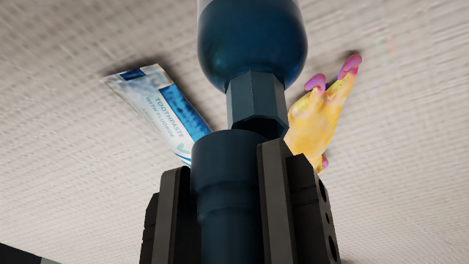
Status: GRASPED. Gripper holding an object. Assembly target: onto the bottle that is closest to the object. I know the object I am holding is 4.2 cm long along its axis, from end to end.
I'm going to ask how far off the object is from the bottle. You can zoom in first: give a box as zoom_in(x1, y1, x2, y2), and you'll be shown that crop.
zoom_in(130, 34, 360, 264)
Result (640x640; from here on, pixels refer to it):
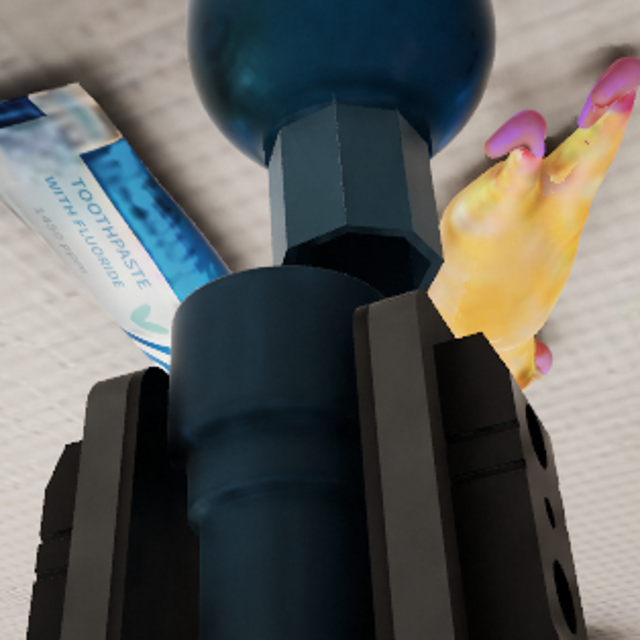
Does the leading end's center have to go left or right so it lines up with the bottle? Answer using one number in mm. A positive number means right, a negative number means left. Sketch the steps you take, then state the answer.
Leading end at (283, 321), bottle at (358, 274)
Gap along the axis ≈ 3.8 mm
Pushed straight on, it lands at (282, 292)
Its miss has a component of 76.7 px left
Scale that way ≈ 8.93 px/mm
Offset = 76.7 / 8.93 = 8.6 mm
Answer: 8.6
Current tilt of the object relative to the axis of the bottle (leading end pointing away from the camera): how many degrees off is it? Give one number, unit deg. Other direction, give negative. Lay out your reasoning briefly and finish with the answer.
If it were straight, the object would be seen about 59° from end-on
It's seen about 58° from end-on
Its back end leans 59 - 58 = 1° toward the camera, so its leading end points away from the camera
Answer: 1
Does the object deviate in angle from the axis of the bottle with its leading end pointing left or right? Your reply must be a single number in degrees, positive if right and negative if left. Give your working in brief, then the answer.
Leading end at (283, 321)
30 mm back along its center line: (299, 582)
If it were straight, that would be at (293, 584)
The difference has a component of 6.1 px right
At about 10.24 px/mm, that's 6.1 / 10.24 = 0.6 mm
Its back end leans asin(0.6 / 30) = 1° that way, so its leading end points left
Answer: -1
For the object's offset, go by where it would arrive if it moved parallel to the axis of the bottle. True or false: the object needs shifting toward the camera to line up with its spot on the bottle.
True
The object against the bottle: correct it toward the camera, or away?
toward the camera
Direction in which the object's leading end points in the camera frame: [-0.06, -0.83, 0.56]
